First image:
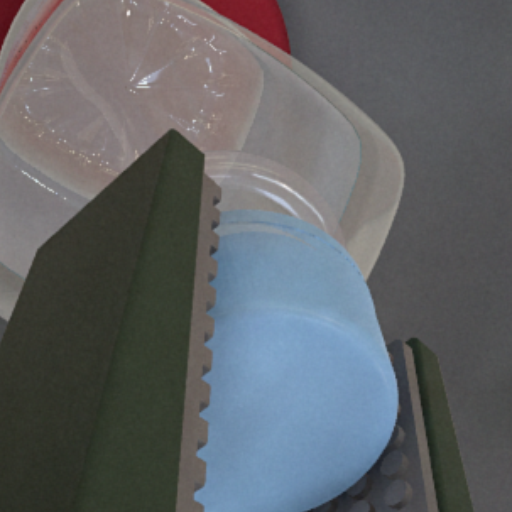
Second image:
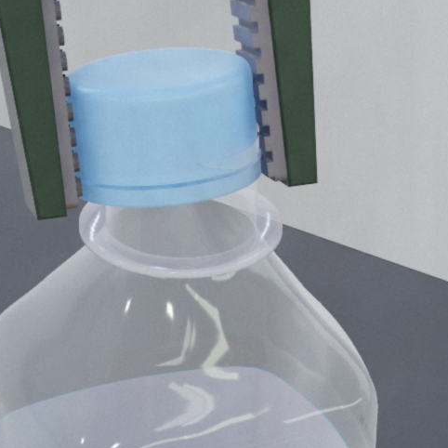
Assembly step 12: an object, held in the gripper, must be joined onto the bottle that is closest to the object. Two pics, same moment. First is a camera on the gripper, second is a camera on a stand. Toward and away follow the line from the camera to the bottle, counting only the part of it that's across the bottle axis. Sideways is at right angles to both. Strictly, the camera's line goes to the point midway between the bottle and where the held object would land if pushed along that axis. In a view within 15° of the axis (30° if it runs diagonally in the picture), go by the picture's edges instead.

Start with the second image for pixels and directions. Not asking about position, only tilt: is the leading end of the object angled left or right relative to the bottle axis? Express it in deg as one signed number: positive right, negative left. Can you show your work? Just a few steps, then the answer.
Leading end at (167, 180)
10 mm back along its center line: (161, 121)
If it were straight, that would be at (168, 125)
The difference has a component of 6.8 px left
At about 6.15 px/mm, that's 6.8 / 6.15 = 1.1 mm
Its rear end leans asin(1.1 / 10) = 6° that way, so its leading end points right
Answer: 6

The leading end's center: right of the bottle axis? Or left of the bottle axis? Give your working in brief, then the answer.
Leading end at (167, 180), bottle at (181, 220)
Gap along the axis ≈ 7.3 mm
Pushed straight on, it lands at (166, 218)
Its miss has a component of 14.6 px left
Scale that way ≈ 6.07 px/mm
Offset = 14.6 / 6.07 = 2.4 mm
Answer: Left

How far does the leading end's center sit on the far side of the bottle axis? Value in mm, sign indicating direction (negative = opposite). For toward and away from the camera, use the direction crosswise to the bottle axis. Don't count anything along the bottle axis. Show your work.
The second image: leading end at (167, 180), bottle at (181, 220)
The first image: leading end at (241, 323), bottle at (222, 285)
Let g be the gap along the axis, d the offset away from the second image's camera, and s the offset to the right in the second image
s ≈ -2.4 mm
In the second image it looks 6.6 mm out along the axis: 0.88 g + 0.48 d = 6.6
In the first image it looks 0.1 mm across the axis (right is positive): -0.97 d - 0.25 s = 0.1
Solving: g = 7.2 mm, d = 0.5 mm
Answer: 0.5

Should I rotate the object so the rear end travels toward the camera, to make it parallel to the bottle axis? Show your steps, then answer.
If it were straight, the object would be seen about 62° from end-on
It's seen about 74° from end-on
Its rear end leans 74 - 62 = 12° away from the camera, so its leading end points toward the camera
Answer: Yes
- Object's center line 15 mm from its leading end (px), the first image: (253, 404)
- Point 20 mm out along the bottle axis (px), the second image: (183, 112)
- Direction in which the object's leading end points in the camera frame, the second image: [0.07, 0.96, 0.28]
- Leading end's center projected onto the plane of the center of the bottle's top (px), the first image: (230, 301)

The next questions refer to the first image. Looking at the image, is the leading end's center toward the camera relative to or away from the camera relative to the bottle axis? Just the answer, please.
Away

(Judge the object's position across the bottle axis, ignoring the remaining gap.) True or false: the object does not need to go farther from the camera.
True
